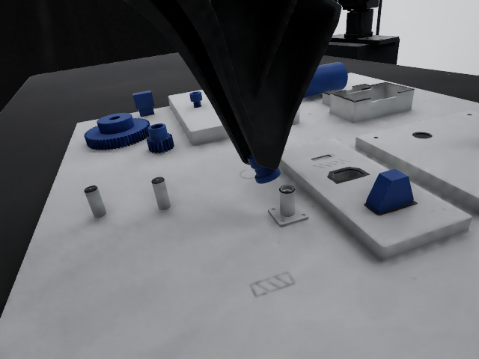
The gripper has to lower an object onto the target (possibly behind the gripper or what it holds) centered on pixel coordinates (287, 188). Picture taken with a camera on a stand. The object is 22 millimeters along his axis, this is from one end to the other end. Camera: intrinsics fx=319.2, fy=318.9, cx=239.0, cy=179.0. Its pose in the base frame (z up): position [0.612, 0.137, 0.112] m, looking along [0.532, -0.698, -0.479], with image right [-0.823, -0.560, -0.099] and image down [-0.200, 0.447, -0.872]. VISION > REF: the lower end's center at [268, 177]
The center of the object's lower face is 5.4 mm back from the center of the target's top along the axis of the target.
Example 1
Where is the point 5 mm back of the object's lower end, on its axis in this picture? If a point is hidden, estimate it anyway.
[265, 169]
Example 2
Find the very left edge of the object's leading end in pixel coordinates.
[256, 182]
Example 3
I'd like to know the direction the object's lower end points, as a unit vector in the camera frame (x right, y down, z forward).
[0.39, 0.87, 0.29]
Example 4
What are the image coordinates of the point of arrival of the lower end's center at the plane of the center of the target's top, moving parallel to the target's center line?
[269, 186]
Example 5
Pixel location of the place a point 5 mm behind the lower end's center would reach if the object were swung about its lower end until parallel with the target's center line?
[268, 169]
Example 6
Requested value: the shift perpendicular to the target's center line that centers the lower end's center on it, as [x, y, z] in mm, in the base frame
[-9.7, -1.7, 0.0]
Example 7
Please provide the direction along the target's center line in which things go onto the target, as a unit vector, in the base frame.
[0.00, 0.00, -1.00]
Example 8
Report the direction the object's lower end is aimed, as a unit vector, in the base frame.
[-0.34, -0.04, -0.94]
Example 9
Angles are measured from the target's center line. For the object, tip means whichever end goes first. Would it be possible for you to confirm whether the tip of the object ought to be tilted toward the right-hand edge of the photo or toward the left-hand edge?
It ought to be tilted toward the left-hand edge.
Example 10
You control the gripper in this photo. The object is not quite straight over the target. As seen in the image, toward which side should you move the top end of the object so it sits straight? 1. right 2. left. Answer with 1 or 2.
1
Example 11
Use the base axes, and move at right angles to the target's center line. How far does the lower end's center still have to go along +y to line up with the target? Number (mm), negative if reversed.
-1.7
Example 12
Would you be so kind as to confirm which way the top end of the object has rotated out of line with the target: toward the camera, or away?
Away
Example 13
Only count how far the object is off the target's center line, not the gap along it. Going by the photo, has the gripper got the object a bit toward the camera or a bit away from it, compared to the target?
A bit away from the camera, 3.3 mm.
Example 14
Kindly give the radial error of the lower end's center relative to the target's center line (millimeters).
9.9 mm
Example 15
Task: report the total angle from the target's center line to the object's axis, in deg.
20°
